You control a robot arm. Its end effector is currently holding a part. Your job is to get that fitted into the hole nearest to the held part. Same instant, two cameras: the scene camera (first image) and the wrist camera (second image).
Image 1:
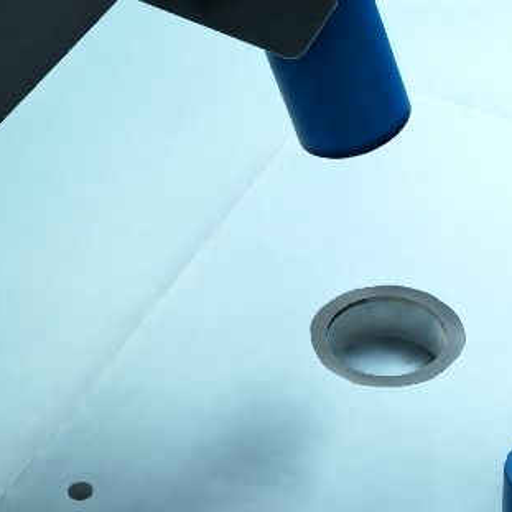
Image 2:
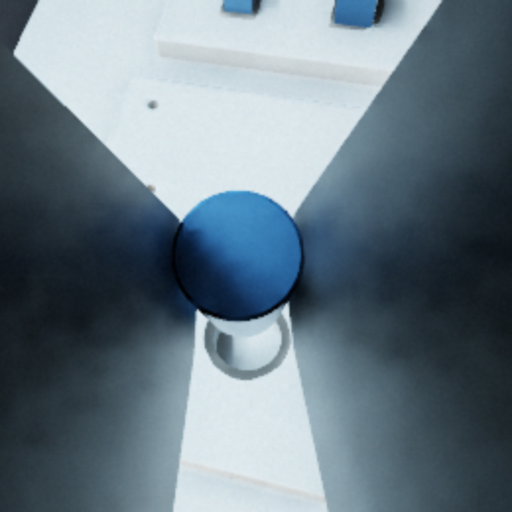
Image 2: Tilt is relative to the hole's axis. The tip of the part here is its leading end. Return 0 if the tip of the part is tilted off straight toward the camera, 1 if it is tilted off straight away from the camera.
1
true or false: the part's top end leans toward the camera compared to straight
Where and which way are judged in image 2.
true
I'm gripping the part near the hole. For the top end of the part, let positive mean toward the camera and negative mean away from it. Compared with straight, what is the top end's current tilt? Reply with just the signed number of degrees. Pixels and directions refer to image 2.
17
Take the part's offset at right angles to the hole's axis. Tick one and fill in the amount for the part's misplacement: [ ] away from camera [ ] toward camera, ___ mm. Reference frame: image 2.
Toward camera, 4.6 mm
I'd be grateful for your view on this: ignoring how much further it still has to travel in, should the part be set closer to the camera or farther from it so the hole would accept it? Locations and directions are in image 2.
farther
